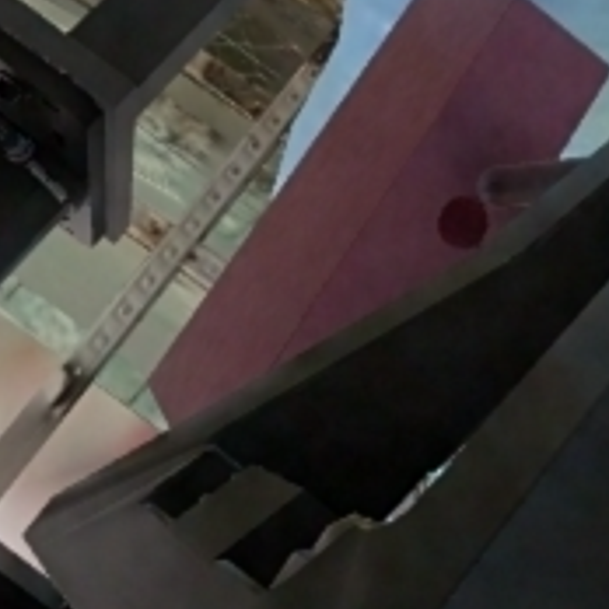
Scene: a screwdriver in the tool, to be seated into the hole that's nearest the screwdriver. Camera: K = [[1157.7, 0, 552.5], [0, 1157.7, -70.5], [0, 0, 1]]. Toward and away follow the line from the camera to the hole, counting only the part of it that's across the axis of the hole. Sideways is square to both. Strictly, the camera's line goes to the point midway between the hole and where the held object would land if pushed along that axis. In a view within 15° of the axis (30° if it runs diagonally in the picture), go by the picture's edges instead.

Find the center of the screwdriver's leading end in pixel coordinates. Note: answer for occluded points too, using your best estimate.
[491, 187]

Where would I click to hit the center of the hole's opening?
[463, 223]

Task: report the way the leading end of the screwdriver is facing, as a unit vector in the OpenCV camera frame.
[-0.47, 0.21, 0.85]

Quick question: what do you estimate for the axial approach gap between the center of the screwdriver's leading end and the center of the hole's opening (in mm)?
1.7 mm

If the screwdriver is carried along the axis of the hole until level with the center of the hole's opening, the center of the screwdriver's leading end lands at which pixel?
[487, 185]

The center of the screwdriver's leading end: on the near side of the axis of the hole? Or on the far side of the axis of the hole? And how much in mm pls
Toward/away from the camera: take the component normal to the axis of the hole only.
far side, 1.8 mm

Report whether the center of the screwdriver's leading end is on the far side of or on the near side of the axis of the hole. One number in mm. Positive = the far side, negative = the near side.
1.8

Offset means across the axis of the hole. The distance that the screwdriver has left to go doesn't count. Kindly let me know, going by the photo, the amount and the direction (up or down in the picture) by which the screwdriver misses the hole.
Up, 6.7 mm

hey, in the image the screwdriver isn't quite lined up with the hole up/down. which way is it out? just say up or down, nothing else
up

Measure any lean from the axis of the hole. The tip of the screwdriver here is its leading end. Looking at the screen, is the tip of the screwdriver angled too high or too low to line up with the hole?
Too low

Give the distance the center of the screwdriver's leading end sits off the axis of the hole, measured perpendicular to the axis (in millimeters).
6.9 mm

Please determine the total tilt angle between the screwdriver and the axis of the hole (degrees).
9°
